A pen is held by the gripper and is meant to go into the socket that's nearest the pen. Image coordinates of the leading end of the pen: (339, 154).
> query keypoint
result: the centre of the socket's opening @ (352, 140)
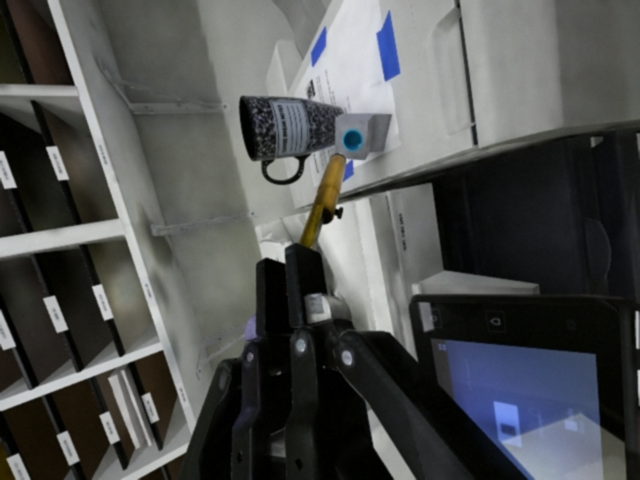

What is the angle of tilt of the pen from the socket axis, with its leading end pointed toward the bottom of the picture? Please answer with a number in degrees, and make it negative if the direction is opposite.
-1
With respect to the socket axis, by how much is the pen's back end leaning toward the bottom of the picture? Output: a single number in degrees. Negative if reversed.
1
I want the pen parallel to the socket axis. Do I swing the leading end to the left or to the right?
Right
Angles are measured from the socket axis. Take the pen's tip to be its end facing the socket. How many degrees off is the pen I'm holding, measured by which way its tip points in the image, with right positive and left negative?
-11°
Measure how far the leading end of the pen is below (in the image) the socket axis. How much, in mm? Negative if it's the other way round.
9.2
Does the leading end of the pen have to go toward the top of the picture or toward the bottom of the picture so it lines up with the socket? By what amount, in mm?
Up, 9.2 mm
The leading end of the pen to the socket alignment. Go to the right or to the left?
Right
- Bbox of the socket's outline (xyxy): [343, 130, 361, 149]
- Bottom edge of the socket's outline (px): (351, 149)
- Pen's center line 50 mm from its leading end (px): (334, 173)
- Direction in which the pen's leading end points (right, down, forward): [0.18, -0.66, 0.73]
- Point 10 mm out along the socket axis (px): (350, 142)
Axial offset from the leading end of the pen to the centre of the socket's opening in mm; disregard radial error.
Unclear from this far: probably 4 to 34 mm. A closer look would help.
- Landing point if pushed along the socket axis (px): (346, 147)
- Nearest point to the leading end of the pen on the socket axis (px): (346, 147)
